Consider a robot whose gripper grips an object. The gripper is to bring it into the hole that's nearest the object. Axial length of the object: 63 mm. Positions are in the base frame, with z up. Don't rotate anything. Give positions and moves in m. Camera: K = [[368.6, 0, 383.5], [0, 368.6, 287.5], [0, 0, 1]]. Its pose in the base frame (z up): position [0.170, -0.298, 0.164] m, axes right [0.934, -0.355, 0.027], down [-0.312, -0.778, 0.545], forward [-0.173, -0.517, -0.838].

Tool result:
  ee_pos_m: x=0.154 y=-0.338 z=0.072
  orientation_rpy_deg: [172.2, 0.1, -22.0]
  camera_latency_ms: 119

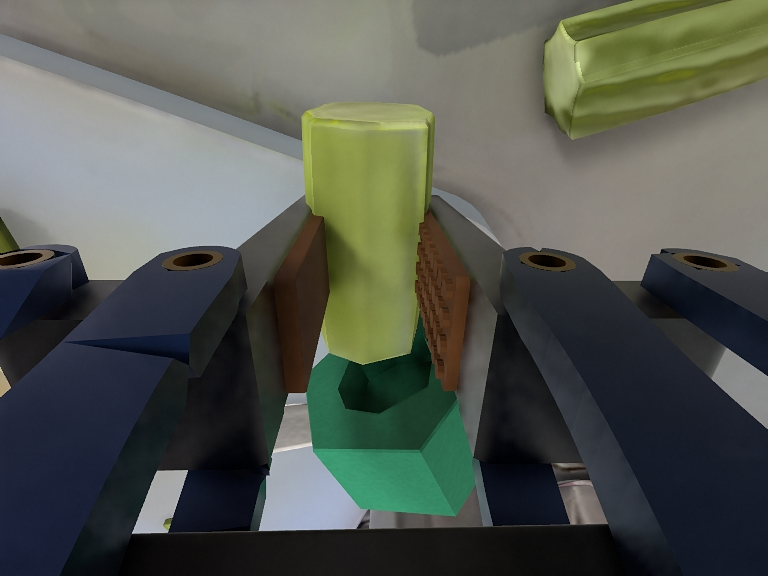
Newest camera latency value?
119 ms
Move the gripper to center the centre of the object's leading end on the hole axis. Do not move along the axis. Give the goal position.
x=0.154 y=-0.338 z=0.075
